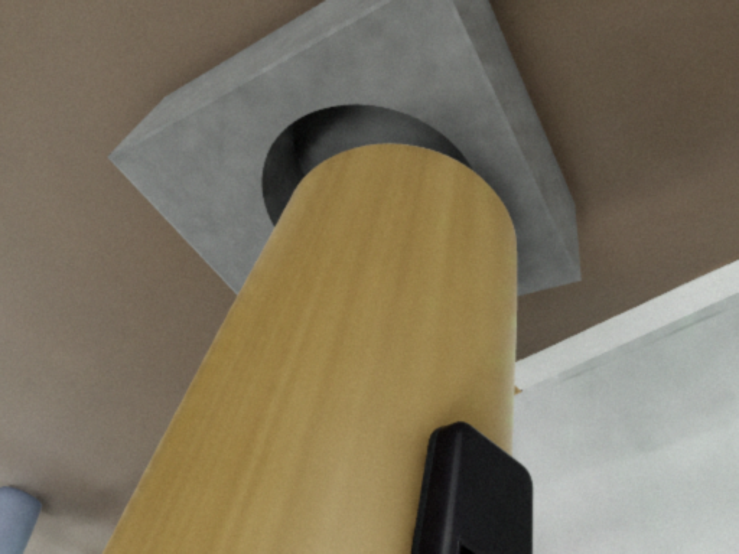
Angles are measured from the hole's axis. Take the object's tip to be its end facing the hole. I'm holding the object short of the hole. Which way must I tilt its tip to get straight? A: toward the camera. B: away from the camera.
A
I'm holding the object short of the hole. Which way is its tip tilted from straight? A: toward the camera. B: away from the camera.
B
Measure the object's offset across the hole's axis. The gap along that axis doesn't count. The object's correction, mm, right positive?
-13.6 mm
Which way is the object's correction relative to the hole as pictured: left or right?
Left
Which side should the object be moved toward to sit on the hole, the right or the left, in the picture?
left
